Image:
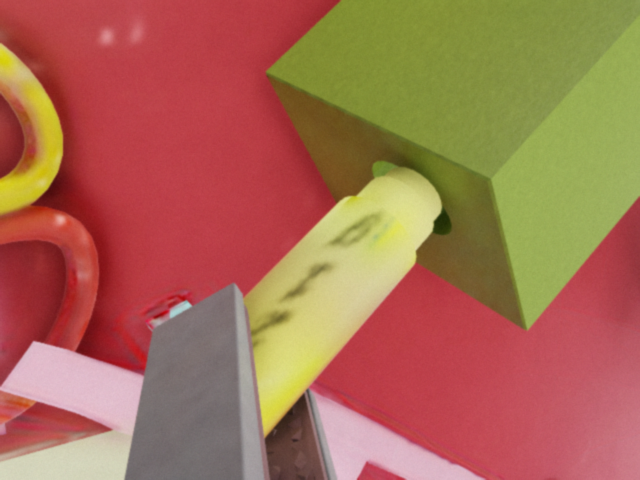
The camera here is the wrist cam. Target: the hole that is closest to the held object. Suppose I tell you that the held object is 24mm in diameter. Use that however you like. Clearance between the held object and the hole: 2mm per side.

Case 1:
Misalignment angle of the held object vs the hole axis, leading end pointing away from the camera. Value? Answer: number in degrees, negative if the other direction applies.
14
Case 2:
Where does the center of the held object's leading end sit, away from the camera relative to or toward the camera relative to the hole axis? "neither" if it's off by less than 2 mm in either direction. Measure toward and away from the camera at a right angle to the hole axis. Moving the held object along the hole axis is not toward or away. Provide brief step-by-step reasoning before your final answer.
Leading end at [413, 193], hole at [410, 198]
Gap along the axis ≈ 2.3 mm
Pushed straight in, it lands at [419, 187]
Its miss has a component of 13.7 px toward the camera
Scale that way ≈ 1.33 px/mm
Offset = 13.7 / 1.33 = 10.3 mm
=> Toward
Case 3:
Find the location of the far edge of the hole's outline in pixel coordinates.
[399, 210]
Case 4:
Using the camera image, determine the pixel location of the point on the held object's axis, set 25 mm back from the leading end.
[354, 257]
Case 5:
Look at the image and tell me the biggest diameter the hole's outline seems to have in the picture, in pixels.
103
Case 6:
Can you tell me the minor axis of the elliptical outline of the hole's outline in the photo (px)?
35
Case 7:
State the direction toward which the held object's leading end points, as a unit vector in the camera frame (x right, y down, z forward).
[0.63, -0.64, 0.44]
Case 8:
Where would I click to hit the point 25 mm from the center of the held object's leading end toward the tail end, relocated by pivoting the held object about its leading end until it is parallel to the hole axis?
[348, 262]
